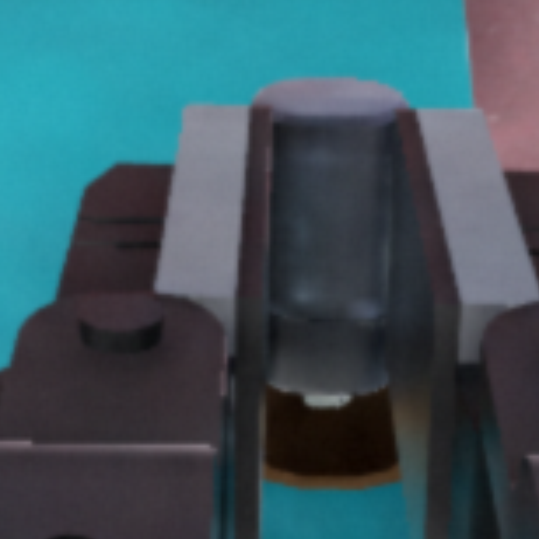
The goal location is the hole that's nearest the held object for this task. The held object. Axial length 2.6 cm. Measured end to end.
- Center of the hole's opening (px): [329, 415]
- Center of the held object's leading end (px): [325, 398]
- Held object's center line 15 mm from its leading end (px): [328, 231]
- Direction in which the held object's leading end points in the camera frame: [0.01, 0.94, 0.33]
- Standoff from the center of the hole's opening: 3 mm
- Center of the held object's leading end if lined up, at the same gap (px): [329, 395]
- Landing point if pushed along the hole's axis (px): [324, 418]
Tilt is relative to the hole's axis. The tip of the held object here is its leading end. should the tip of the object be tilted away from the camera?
yes
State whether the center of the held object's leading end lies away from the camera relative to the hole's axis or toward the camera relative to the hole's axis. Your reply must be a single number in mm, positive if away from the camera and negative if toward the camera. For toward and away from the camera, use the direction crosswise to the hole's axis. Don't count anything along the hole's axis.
0
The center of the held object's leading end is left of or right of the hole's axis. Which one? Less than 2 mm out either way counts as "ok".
ok
